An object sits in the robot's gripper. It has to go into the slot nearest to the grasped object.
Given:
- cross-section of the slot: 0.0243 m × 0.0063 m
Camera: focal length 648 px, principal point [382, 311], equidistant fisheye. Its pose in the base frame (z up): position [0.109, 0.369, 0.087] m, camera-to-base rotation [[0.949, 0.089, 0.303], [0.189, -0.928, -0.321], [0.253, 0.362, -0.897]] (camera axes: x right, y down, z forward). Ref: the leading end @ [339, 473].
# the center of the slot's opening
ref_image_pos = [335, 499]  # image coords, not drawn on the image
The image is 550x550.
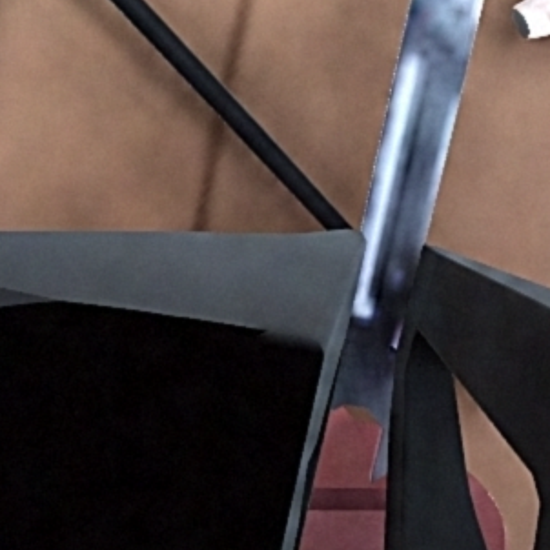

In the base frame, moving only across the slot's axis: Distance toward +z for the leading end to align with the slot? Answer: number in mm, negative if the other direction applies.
3

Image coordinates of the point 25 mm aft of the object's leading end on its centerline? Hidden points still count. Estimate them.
[368, 345]

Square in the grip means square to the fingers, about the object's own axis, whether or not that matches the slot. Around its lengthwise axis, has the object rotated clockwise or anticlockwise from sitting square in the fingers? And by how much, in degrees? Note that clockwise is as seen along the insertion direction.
1° anticlockwise

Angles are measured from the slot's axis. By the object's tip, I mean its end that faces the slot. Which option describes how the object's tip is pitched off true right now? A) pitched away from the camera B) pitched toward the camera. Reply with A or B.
A

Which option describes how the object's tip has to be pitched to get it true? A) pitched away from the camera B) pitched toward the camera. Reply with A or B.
B

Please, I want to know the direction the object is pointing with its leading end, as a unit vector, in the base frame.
[0.01, -1.00, -0.10]

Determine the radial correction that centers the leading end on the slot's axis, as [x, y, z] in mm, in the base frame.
[-0.8, 0.0, 3.3]

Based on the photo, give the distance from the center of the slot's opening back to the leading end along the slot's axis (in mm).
3

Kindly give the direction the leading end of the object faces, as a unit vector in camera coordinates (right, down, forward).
[-0.21, 0.89, 0.41]

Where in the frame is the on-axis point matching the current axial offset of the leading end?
[338, 485]

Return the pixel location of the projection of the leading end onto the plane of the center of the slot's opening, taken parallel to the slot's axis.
[336, 487]

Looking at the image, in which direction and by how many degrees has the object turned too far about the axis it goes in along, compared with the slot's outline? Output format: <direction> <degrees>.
clockwise 13

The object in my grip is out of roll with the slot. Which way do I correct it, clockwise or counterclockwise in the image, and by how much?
Counterclockwise, by 13°.

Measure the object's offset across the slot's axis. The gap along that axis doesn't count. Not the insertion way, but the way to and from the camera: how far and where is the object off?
3 mm too far from the camera

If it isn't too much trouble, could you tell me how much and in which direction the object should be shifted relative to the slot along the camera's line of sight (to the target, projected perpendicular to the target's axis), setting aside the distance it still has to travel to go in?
3 mm toward the camera
